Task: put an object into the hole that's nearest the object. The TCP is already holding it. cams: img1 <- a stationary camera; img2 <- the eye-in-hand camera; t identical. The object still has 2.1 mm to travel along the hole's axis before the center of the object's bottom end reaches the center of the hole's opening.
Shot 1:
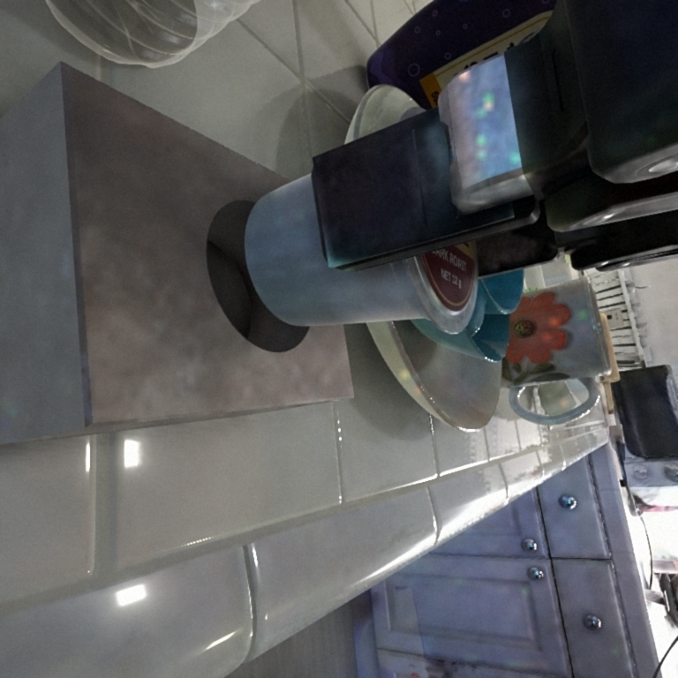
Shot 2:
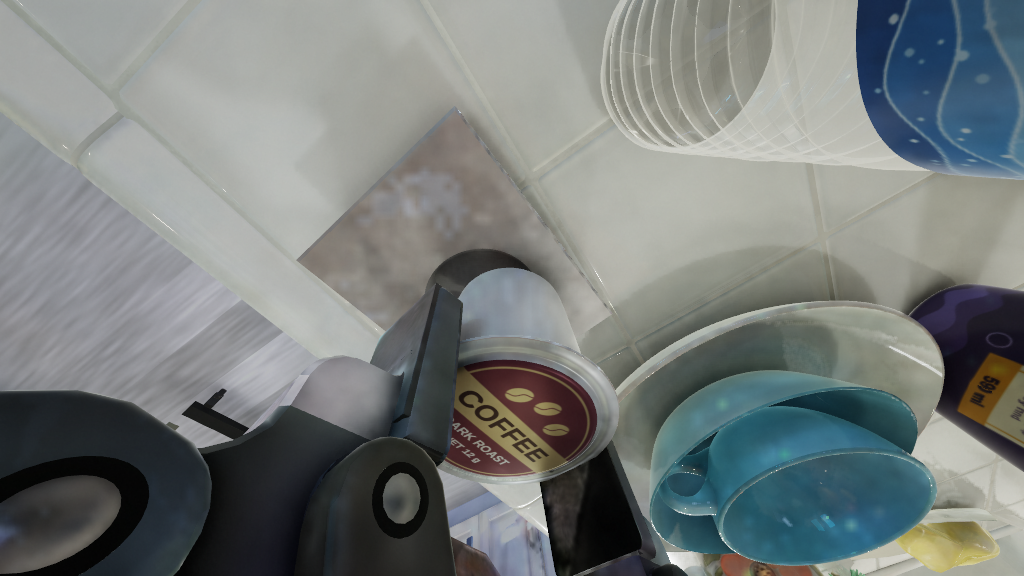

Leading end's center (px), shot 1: (289, 260)
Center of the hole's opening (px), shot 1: (266, 276)
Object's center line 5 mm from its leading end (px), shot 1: (303, 257)
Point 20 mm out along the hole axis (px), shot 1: (328, 253)
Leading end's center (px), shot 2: (509, 312)
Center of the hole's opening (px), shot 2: (483, 303)
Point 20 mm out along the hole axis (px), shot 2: (483, 336)
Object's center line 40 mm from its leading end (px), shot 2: (507, 405)
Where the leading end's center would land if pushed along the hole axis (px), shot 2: (508, 309)
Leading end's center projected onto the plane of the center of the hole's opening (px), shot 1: (283, 262)

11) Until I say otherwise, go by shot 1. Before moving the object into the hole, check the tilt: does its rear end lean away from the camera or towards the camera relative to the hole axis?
Towards

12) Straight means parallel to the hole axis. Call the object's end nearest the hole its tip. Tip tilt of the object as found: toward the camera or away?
As found, the tip is tilted 2.7° away from the camera.

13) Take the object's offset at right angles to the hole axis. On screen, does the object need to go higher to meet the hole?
No

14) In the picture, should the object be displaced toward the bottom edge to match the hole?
Yes

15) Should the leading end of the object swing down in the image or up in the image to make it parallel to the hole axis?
Down

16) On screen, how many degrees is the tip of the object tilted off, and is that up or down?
5.4°, up

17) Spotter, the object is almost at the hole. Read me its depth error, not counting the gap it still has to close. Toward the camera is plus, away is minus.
-9.5 mm

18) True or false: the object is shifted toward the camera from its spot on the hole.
False

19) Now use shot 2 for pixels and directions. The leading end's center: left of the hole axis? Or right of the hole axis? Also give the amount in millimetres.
Right, 9.0 mm
